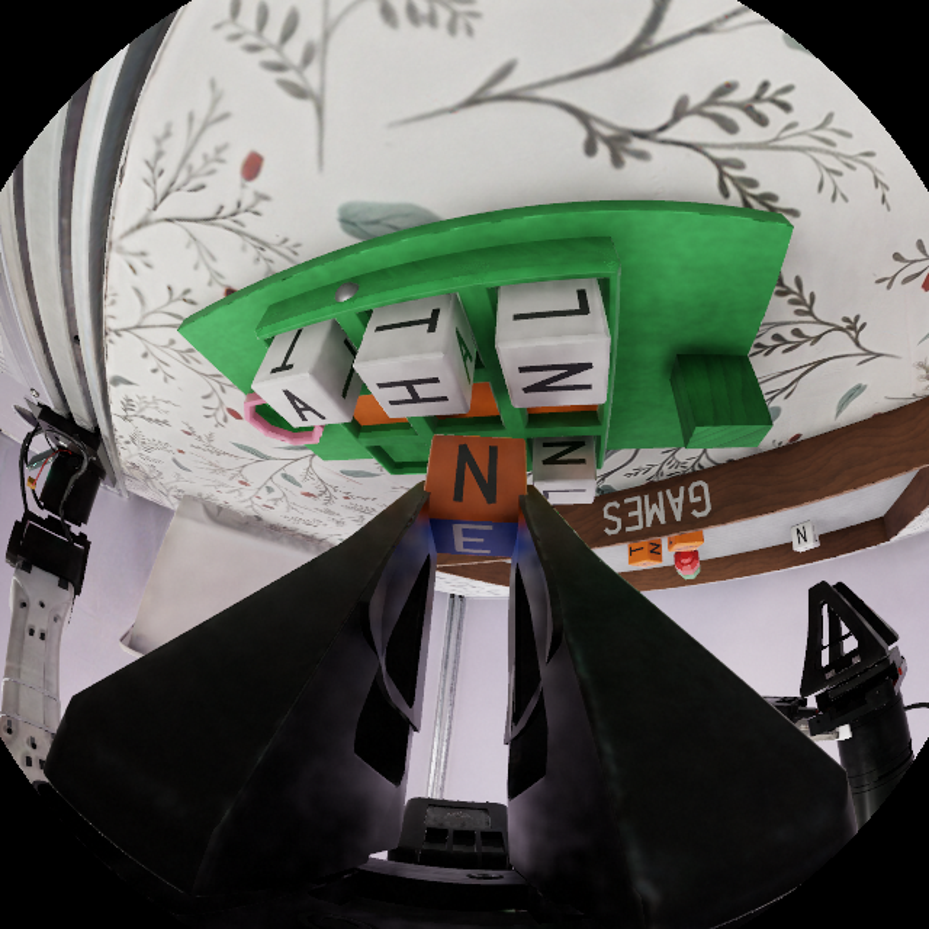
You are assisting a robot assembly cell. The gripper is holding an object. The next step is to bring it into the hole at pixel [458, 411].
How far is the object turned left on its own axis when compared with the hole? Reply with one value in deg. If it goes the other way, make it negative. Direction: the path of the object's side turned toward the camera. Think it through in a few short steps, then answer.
Across its leading end, its midline runs from (436, 458) to (521, 462)
Matched to the hole, that would run from (438, 464) to (521, 456)
So it's rolled about 13° right
So: -13
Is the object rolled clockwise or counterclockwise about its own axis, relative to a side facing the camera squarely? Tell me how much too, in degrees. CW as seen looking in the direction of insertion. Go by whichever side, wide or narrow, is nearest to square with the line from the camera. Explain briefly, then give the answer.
Across its leading end, its midline runs from (436, 458) to (521, 462)
Square to the camera, that would run from (436, 458) to (521, 463)
So it's rolled about 2° counterclockwise
So: counterclockwise, 2°
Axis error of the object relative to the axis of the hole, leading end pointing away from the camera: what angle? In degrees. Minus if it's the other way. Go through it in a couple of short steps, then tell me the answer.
Leading end at (478, 460)
20 mm back along its center line: (473, 539)
If it were straight, that would be at (470, 544)
The difference has a component of 3.7 px closer to the camera
At about 1.14 px/mm, that's 3.7 / 1.14 = 3.2 mm
Its back end leans asin(3.2 / 20) = 9° that way, so its leading end points farther from the camera
So: 9
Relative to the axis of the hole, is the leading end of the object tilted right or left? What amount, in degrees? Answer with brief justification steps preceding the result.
Leading end at (478, 460)
20 mm back along its center line: (473, 539)
If it were straight, that would be at (470, 544)
The difference has a component of 1.5 px right
At about 4.77 px/mm, that's 1.5 / 4.77 = 0.3 mm
Its back end leans asin(0.3 / 20) = 1° that way, so its leading end points left
So: left, 1°
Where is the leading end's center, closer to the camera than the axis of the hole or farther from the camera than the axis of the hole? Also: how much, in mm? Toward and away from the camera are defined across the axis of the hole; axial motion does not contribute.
closer, 12.5 mm
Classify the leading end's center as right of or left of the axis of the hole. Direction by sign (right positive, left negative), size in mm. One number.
6.5
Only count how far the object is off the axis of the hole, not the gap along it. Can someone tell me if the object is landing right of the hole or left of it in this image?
It's landing right of it.
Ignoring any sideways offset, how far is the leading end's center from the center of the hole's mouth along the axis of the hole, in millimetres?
21.5 mm
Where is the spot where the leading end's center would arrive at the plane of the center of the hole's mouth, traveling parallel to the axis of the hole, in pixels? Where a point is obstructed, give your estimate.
(485, 387)
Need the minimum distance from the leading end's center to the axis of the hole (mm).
14.1 mm
